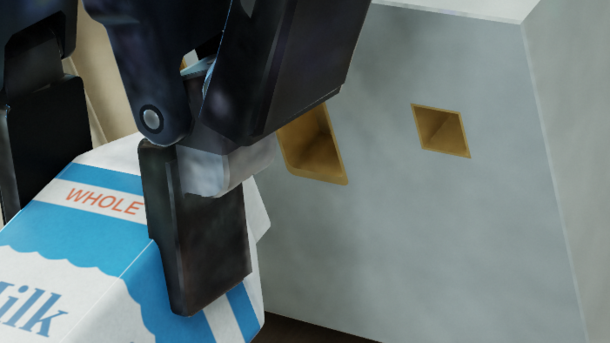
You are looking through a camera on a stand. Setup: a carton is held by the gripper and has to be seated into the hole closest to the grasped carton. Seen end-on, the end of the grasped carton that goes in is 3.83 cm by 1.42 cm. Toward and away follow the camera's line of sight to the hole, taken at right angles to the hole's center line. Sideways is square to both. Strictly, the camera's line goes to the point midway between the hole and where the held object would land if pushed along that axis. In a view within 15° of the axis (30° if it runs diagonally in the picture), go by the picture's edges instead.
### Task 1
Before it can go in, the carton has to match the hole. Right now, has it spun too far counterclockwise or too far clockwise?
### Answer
counterclockwise
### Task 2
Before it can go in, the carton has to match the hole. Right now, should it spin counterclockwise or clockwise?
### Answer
clockwise
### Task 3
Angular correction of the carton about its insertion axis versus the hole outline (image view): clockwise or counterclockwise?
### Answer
clockwise
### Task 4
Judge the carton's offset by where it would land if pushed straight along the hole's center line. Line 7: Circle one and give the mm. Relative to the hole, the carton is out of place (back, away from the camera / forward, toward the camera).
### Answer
Back, away from the camera, 2.8 mm
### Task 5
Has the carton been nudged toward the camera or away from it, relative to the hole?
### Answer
Away from it
